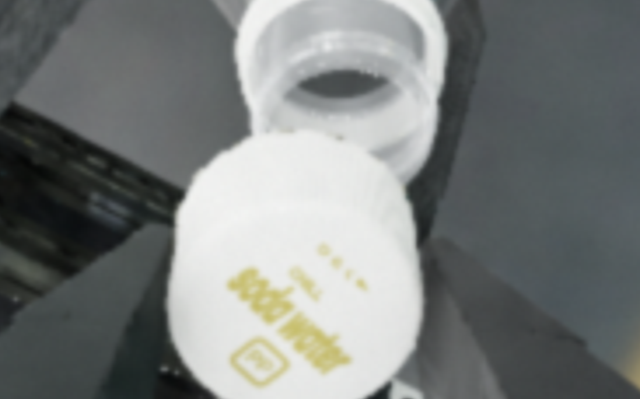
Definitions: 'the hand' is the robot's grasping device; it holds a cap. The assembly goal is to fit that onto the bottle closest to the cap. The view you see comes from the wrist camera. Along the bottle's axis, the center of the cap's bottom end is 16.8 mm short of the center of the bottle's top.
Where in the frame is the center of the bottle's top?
(345, 135)

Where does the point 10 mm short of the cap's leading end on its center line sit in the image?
(296, 277)

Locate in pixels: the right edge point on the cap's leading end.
(415, 230)

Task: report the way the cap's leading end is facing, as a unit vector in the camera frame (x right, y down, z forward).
[-0.07, -0.38, 0.92]

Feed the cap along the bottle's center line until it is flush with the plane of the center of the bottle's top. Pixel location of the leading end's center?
(296, 156)

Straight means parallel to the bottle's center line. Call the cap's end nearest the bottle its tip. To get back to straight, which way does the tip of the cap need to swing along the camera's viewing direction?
Toward the camera

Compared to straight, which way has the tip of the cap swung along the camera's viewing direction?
Away from the camera

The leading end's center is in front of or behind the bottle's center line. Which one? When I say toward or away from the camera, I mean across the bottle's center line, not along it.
behind

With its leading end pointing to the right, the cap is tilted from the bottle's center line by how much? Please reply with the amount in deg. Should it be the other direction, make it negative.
-1
